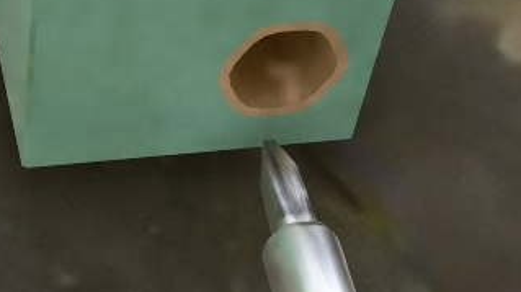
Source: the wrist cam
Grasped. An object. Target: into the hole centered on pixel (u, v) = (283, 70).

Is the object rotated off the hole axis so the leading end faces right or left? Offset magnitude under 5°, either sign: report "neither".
neither

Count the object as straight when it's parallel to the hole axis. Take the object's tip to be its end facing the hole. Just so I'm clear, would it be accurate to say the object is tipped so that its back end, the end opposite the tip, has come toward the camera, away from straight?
Yes

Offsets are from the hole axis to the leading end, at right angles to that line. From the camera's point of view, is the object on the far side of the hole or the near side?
The far side

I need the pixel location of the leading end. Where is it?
(267, 140)

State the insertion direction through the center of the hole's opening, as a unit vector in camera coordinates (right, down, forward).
[-0.19, -0.78, 0.60]

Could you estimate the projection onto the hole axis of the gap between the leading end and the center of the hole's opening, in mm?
2.3 mm

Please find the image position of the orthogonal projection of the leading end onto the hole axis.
(288, 83)

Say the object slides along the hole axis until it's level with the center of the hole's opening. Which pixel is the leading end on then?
(263, 128)

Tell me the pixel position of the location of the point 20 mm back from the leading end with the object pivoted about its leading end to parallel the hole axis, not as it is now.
(308, 261)
